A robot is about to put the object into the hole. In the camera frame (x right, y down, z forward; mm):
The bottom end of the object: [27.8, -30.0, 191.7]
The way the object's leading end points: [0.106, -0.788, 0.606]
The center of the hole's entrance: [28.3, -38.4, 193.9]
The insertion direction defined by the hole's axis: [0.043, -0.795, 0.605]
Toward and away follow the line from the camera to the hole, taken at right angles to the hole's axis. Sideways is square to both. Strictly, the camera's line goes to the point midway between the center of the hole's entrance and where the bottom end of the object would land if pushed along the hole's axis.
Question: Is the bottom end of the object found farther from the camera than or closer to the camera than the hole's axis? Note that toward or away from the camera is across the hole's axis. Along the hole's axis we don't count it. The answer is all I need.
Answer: Farther
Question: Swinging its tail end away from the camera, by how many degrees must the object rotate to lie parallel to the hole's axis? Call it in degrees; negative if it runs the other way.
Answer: 1
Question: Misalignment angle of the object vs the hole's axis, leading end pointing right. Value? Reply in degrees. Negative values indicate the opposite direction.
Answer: 4
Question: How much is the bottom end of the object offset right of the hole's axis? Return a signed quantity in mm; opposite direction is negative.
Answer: -0.7
